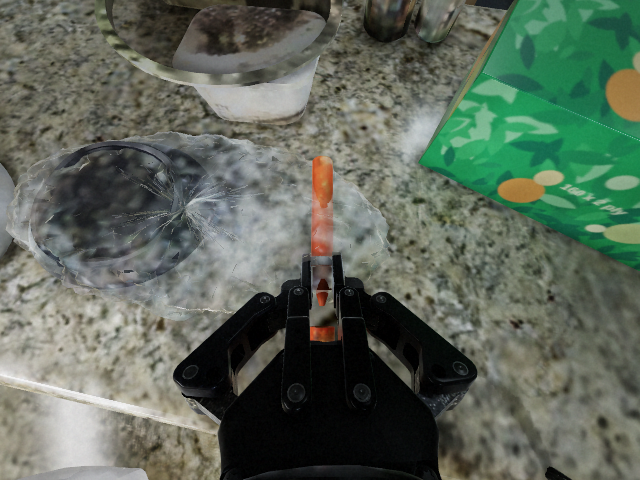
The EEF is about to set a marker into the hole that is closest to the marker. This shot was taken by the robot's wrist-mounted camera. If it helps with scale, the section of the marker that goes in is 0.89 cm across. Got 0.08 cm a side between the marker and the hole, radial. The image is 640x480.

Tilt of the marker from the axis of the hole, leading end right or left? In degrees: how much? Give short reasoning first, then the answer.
Leading end at (322, 305)
50 mm back along its center line: (322, 239)
If it were straight, that would be at (322, 240)
The difference has a component of 0.4 px left
At about 1.28 px/mm, that's 0.4 / 1.28 = 0.3 mm
Its rear end leans asin(0.3 / 50) = 0° that way
Final answer: 0°
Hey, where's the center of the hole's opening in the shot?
(322, 326)
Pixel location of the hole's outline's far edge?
(322, 326)
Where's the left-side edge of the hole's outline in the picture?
(315, 326)
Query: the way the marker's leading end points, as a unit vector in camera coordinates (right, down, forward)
[0.00, 0.98, -0.18]
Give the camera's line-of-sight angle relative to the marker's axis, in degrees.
85°
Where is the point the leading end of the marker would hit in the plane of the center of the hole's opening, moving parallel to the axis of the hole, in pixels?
(321, 327)
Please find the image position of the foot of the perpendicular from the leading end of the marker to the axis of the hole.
(322, 305)
